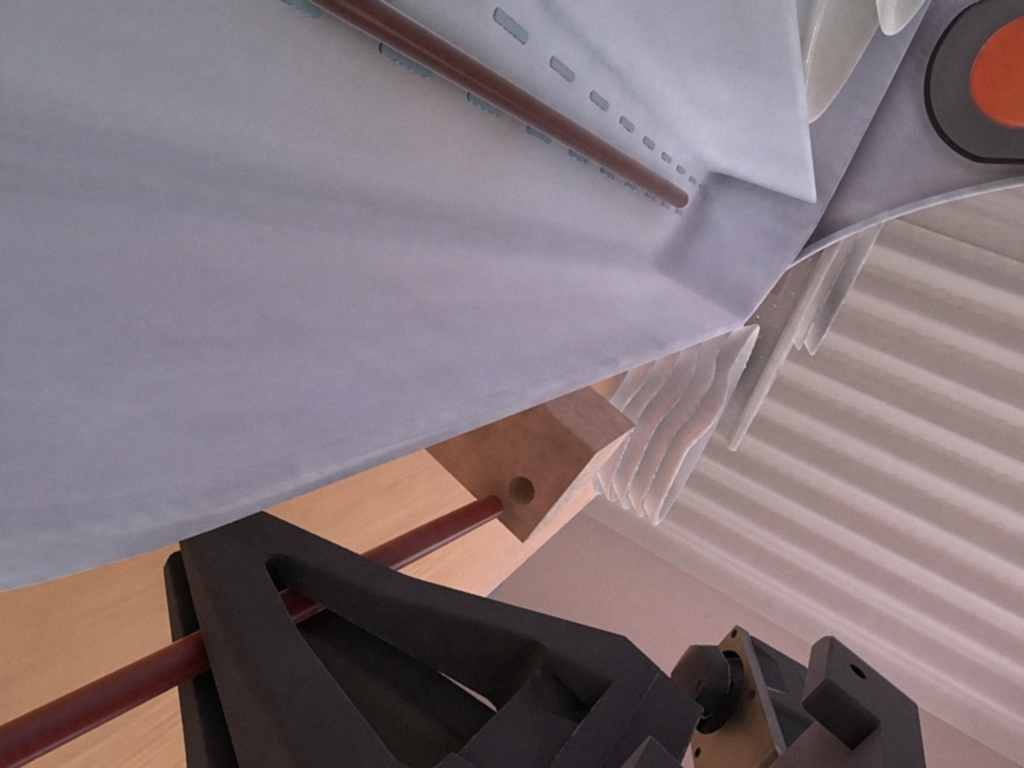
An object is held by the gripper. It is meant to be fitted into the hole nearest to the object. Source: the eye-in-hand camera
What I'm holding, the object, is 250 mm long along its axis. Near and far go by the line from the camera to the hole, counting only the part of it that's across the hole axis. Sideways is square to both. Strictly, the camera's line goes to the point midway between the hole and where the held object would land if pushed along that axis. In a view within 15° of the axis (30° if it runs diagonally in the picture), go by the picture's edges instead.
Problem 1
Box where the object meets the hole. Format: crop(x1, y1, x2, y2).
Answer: crop(430, 430, 550, 550)
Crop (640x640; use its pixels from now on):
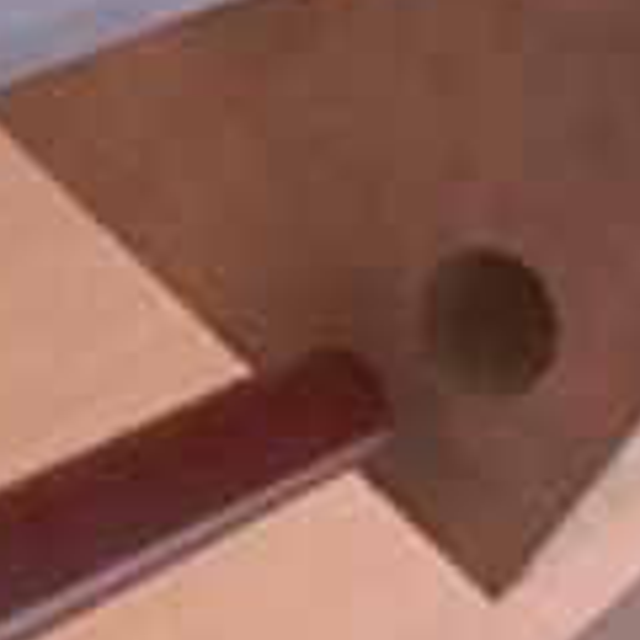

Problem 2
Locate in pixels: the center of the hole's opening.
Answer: [487, 323]

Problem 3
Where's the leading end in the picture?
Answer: [334, 405]

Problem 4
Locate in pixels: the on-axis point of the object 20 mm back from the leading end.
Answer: [127, 508]

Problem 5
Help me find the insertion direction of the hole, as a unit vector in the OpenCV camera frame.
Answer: [0.43, -0.13, 0.89]

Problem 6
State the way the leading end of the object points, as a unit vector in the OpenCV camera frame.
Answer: [0.46, -0.08, 0.89]

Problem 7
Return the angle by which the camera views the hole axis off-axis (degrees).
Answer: 30°

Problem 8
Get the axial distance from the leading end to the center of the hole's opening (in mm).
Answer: 2.4 mm

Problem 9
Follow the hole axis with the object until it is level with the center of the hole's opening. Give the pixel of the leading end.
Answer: [355, 391]

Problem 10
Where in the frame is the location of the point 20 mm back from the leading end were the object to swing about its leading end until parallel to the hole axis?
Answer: [138, 530]

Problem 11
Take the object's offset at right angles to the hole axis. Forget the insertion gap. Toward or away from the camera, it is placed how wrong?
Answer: Too far away from the camera
